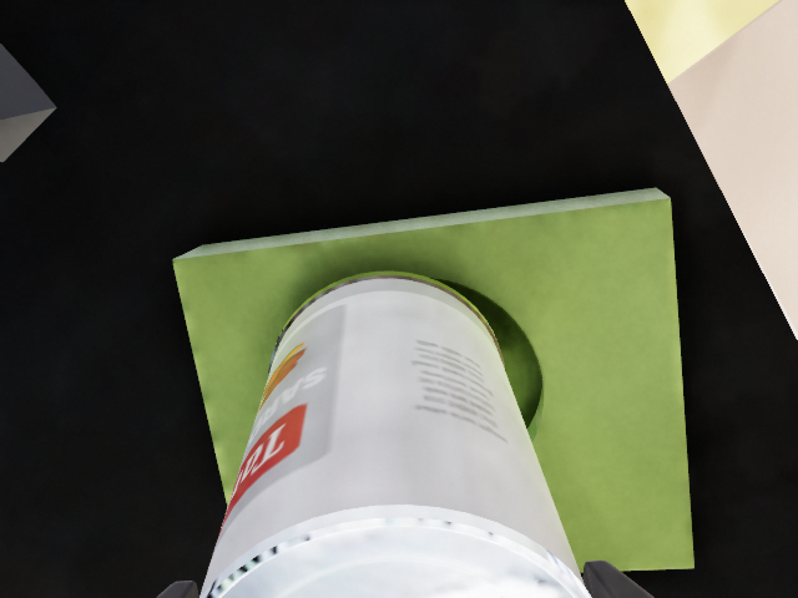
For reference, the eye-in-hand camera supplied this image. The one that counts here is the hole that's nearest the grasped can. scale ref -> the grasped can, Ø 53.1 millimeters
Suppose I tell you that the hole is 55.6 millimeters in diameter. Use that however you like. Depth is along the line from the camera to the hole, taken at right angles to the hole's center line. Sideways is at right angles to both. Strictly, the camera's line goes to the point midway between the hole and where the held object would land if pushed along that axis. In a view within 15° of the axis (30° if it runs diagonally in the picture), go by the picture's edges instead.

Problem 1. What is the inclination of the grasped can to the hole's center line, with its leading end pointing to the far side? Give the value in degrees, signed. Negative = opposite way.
-1
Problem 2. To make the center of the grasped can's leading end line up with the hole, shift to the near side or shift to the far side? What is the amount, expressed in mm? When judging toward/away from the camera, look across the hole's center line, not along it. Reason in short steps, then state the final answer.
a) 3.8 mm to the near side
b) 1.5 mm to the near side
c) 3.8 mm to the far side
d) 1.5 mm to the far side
Leading end at (387, 382), hole at (422, 393)
Gap along the axis ≈ 5.4 mm
Pushed straight in, it lands at (391, 374)
Its miss has a component of 5.9 px to the near side
Scale that way ≈ 3.96 px/mm
Offset = 5.9 / 3.96 = 1.5 mm
=> d
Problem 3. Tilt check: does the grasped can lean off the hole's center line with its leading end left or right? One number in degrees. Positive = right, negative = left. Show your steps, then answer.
Leading end at (387, 382)
50 mm back along its center line: (390, 515)
If it were straight, that would be at (335, 493)
The difference has a component of 59.8 px right
At about 6.08 px/mm, that's 59.8 / 6.08 = 9.8 mm
Its rear end leans asin(9.8 / 50) = 11° that way, so its leading end points left
=> -11
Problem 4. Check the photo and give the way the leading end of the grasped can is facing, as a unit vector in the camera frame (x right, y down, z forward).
[-0.03, -0.34, 0.94]
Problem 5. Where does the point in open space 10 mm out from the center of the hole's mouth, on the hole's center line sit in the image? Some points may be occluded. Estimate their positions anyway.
(417, 410)
